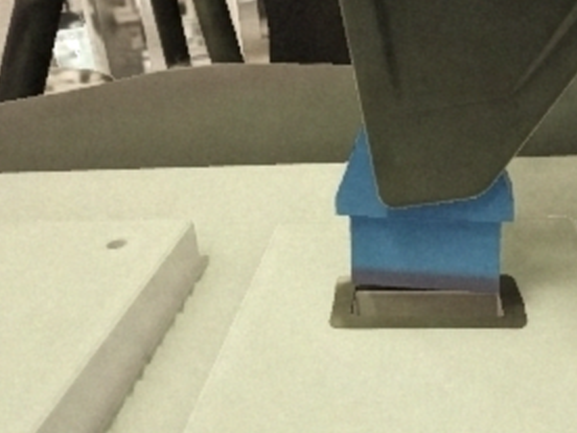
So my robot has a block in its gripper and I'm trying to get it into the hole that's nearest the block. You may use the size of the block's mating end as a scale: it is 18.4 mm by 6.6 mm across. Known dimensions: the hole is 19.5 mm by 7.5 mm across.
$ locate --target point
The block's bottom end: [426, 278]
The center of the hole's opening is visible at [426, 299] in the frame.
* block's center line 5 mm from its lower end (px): [426, 241]
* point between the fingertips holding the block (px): [435, 185]
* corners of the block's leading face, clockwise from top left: [362, 265], [499, 273], [499, 294], [351, 283]
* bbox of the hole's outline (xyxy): [349, 284, 506, 316]
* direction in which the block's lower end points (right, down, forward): [0.03, 0.98, 0.20]
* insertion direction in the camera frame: [0.07, 0.94, 0.34]
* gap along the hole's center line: 0.32 cm
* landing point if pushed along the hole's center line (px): [426, 299]
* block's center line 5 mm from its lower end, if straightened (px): [425, 244]
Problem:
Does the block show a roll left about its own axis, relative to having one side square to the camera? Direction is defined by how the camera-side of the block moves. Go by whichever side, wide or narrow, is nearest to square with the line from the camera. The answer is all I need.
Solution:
yes
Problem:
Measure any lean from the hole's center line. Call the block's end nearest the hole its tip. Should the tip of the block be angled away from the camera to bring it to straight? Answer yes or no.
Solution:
yes
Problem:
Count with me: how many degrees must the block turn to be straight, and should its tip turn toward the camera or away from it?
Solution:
9 degrees, away from the camera.
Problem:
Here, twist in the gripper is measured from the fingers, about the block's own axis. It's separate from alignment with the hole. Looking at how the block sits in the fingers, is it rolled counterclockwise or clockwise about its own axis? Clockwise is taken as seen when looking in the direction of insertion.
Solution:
clockwise
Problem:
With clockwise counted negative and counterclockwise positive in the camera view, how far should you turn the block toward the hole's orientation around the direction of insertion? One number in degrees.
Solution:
+8°
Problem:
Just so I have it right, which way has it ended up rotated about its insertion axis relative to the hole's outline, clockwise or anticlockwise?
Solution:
Clockwise
